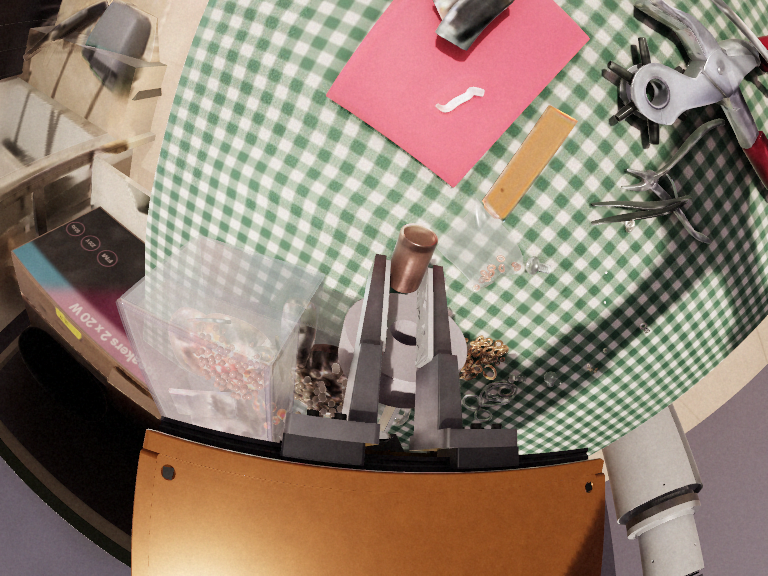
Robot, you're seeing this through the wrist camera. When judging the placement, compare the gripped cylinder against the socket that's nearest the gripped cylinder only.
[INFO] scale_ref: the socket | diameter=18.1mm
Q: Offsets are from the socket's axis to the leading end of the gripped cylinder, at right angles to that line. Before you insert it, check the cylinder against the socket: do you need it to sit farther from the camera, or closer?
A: Farther

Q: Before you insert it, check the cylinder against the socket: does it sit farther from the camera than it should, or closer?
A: Closer

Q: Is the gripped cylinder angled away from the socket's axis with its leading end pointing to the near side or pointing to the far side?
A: far side

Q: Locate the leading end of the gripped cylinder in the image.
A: [402, 281]

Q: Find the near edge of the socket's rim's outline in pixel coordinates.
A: [404, 344]

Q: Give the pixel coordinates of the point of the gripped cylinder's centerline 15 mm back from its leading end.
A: [412, 255]

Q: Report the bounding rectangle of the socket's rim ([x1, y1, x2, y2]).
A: [390, 319, 425, 345]

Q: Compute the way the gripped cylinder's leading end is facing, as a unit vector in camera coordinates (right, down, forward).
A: [-0.22, 0.69, 0.69]

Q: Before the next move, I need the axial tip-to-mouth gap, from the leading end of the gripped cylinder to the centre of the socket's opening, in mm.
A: 29.8

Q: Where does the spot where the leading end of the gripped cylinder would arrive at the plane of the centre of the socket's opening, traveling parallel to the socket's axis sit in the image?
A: [385, 331]
